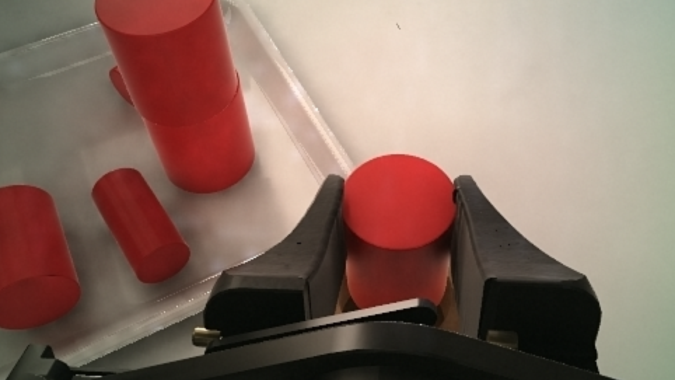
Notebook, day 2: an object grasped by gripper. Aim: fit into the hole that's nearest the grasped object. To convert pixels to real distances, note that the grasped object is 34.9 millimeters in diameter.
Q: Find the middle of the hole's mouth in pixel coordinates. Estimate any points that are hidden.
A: (394, 290)
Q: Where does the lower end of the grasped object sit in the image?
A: (396, 278)
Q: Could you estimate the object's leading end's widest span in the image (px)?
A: 99 px
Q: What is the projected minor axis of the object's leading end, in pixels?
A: 87 px
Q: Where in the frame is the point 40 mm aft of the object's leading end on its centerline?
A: (398, 215)
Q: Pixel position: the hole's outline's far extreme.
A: (397, 241)
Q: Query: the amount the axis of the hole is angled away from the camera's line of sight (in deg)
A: 27 deg
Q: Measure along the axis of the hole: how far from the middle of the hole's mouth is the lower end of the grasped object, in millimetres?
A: 2 mm
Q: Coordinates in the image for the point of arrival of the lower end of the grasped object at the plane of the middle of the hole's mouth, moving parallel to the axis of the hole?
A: (396, 281)
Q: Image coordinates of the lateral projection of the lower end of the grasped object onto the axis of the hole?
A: (394, 287)
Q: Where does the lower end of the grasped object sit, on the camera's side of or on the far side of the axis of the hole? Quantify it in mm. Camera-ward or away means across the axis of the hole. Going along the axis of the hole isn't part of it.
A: Far side, 4 mm
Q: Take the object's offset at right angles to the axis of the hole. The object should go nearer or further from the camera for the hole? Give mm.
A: Nearer, 4 mm.
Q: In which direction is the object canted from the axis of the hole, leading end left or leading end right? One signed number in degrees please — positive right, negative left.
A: +1
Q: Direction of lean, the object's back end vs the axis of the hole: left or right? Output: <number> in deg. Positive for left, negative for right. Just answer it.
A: +1
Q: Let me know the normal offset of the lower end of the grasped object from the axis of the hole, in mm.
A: 4 mm
